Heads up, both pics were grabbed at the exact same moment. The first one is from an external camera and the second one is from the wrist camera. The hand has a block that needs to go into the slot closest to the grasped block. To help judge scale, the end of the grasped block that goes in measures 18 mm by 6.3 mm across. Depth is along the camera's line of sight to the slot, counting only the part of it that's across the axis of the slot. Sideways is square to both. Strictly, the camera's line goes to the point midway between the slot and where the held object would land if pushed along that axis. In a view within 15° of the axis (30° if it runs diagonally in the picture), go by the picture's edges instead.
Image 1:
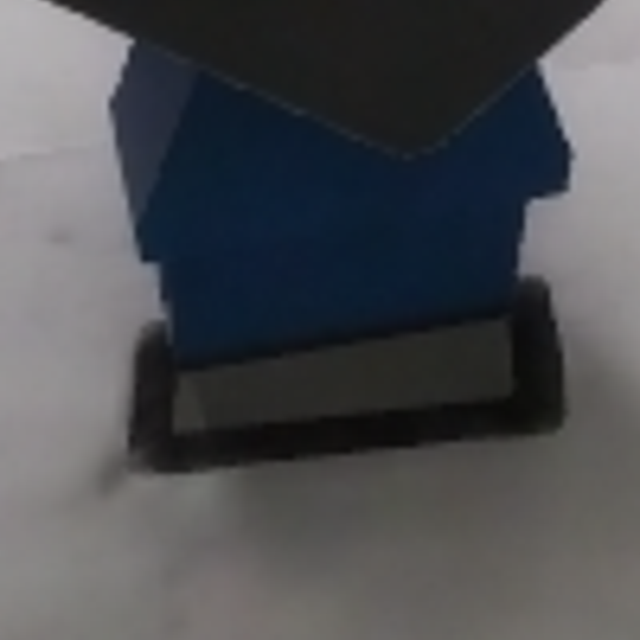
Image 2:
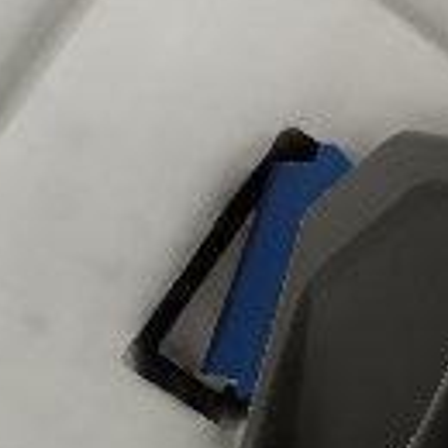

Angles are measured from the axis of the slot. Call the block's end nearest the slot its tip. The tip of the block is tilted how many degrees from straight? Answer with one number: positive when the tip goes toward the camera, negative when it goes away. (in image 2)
+5°
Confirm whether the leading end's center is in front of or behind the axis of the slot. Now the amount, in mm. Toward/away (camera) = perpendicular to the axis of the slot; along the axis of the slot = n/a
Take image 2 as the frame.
In front, 0.5 mm
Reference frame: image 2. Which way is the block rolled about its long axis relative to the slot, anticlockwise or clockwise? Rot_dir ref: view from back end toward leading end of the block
Anticlockwise
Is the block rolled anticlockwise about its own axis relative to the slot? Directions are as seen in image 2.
Yes
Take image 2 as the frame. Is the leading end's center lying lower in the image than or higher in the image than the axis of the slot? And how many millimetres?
Higher, 0.5 mm
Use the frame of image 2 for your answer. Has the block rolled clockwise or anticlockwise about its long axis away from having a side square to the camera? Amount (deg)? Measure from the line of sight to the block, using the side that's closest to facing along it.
Clockwise, 12°
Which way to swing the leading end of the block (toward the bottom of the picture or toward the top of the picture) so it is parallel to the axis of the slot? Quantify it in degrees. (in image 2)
Up, 10°
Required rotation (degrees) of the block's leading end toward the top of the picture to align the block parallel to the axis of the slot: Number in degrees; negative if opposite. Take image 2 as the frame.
10
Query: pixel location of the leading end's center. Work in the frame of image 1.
(331, 302)
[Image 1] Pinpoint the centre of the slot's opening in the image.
(337, 368)
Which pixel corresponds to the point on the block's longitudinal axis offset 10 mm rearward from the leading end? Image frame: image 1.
(333, 164)
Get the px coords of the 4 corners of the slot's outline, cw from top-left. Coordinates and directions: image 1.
(176, 342), (505, 302), (514, 397), (166, 434)
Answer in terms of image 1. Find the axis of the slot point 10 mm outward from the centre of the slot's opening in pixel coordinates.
(305, 235)
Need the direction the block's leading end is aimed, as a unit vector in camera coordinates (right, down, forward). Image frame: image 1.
[0.06, 0.59, 0.80]
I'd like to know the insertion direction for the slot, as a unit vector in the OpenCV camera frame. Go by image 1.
[0.24, 0.64, 0.73]
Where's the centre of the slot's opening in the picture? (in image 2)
(255, 277)
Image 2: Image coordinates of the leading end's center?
(269, 278)
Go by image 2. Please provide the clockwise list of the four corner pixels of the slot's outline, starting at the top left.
(287, 158), (354, 207), (223, 397), (154, 350)
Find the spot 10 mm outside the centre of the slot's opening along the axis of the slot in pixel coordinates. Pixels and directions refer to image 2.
(291, 299)
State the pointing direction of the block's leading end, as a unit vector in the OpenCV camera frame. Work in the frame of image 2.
[-0.44, -0.01, 0.90]
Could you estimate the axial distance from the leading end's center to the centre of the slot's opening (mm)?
4.5 mm
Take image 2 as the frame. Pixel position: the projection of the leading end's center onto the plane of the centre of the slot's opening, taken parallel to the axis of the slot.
(253, 269)
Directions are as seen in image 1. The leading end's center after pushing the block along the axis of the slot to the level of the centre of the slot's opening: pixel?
(344, 360)
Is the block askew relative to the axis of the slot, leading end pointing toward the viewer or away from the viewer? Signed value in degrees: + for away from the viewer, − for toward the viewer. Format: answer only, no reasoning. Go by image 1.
6
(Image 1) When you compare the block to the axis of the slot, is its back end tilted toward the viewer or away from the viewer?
Toward
